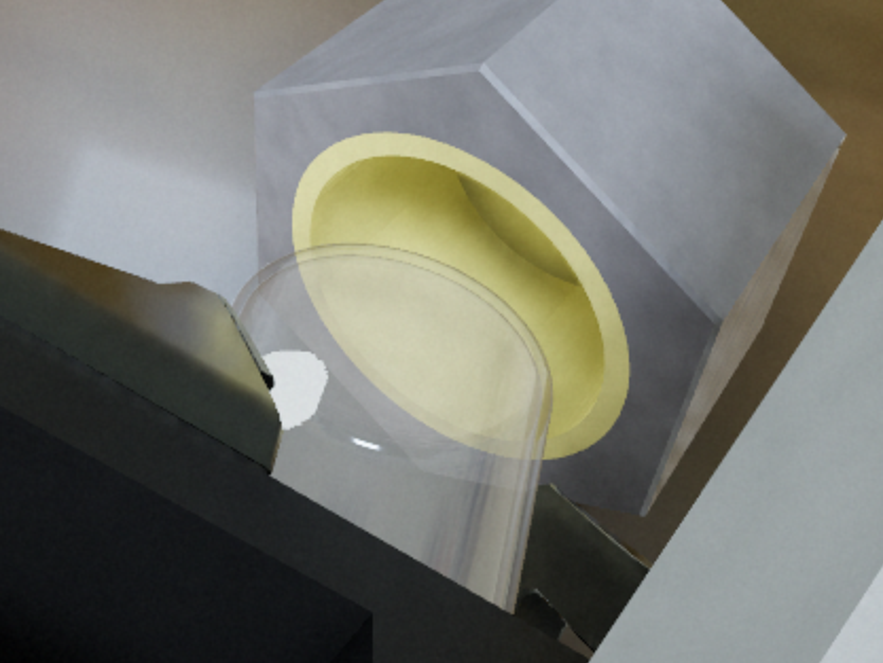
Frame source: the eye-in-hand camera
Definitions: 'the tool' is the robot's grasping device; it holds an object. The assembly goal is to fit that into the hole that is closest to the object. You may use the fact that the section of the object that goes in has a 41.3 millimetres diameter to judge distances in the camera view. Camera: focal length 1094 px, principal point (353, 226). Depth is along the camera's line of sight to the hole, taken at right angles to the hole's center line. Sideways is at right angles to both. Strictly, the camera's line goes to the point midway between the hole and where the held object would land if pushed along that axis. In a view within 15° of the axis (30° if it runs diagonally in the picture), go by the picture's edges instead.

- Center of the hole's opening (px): (445, 306)
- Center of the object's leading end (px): (393, 346)
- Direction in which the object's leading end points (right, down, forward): [0.27, -0.68, 0.68]
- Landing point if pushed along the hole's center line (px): (425, 312)
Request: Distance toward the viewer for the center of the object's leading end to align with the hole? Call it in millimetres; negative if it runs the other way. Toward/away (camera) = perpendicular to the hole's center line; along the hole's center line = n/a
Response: 3.8
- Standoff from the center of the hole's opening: 7.5 mm
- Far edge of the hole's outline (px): (380, 374)
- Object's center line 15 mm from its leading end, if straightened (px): (320, 423)
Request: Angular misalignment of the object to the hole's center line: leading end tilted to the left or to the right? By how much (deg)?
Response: 20° left
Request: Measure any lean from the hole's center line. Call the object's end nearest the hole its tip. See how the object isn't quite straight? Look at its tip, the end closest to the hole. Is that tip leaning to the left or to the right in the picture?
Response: Left
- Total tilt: 21°
